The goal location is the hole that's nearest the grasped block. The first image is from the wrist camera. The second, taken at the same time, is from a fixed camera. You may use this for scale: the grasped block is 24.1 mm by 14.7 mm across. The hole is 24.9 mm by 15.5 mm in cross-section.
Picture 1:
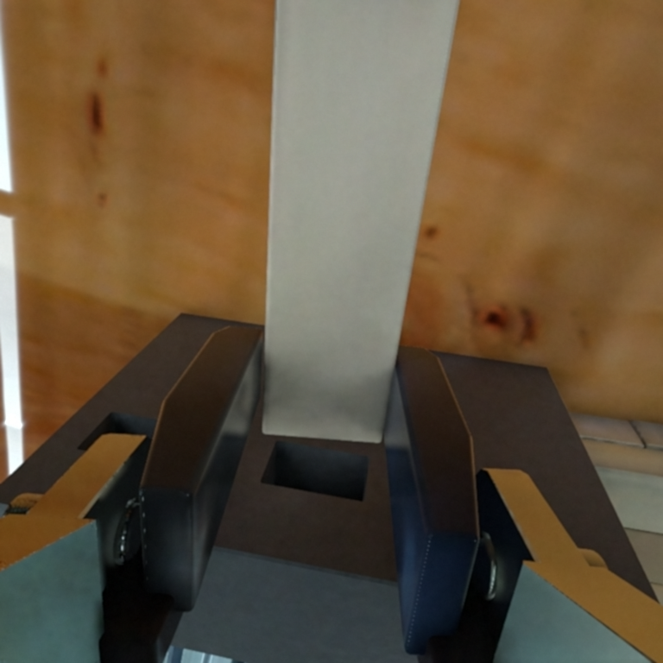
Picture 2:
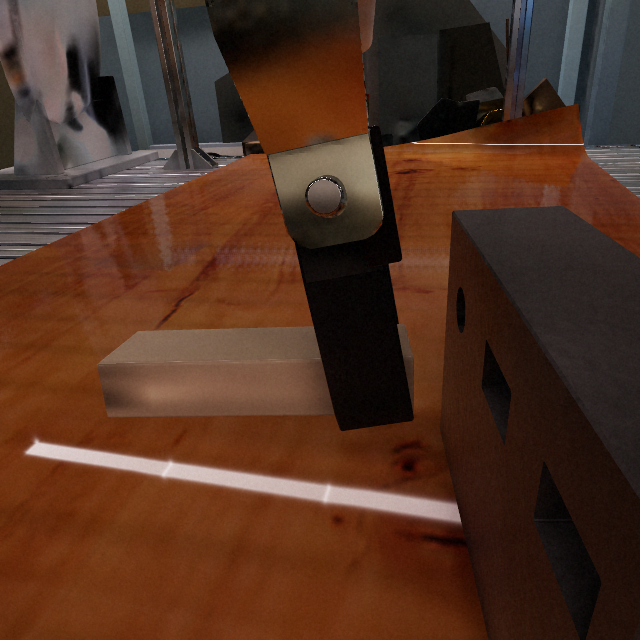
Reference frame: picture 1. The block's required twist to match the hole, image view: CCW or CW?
CW
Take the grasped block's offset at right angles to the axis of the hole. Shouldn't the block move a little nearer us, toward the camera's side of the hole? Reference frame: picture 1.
No
